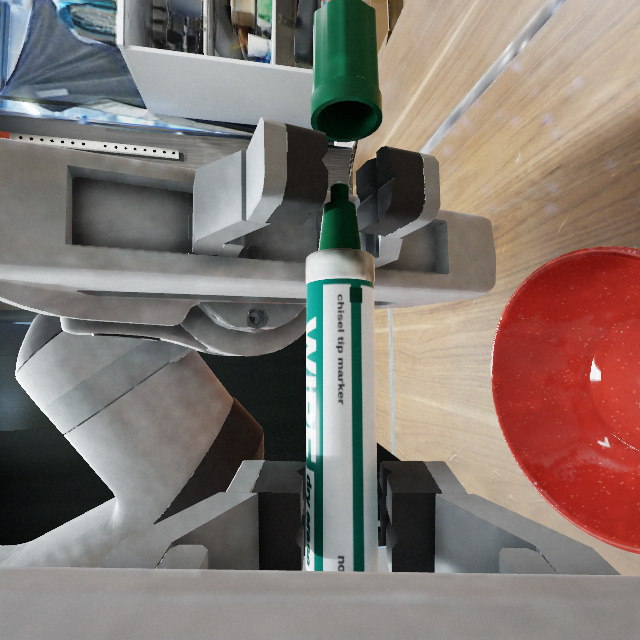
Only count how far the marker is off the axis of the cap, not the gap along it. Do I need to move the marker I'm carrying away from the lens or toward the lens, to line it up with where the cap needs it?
I need to move it toward the lens.

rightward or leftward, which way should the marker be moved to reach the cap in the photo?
rightward
